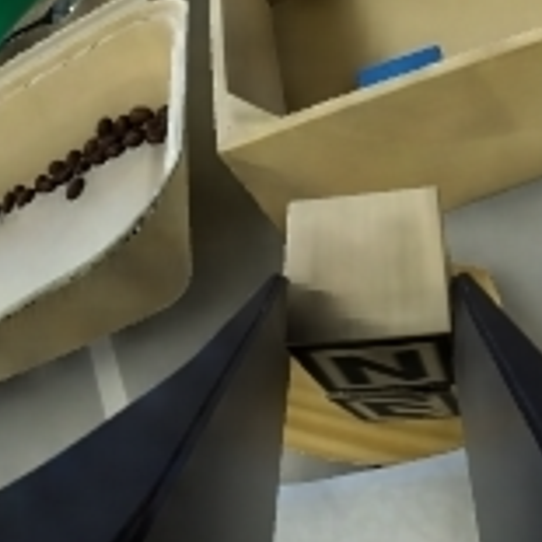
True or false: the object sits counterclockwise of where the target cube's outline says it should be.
True.
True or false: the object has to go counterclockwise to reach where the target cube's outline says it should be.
False.
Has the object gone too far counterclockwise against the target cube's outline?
Yes
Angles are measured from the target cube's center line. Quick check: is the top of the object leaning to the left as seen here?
No.
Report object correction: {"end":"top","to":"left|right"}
{"end":"top","to":"left"}
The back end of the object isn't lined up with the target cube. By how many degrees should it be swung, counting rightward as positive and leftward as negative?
-5°
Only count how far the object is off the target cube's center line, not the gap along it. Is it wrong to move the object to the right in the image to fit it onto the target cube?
Yes
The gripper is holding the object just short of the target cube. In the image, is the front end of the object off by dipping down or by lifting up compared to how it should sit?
down
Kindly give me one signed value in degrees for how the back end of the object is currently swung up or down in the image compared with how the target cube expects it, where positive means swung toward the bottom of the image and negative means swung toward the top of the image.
-4°
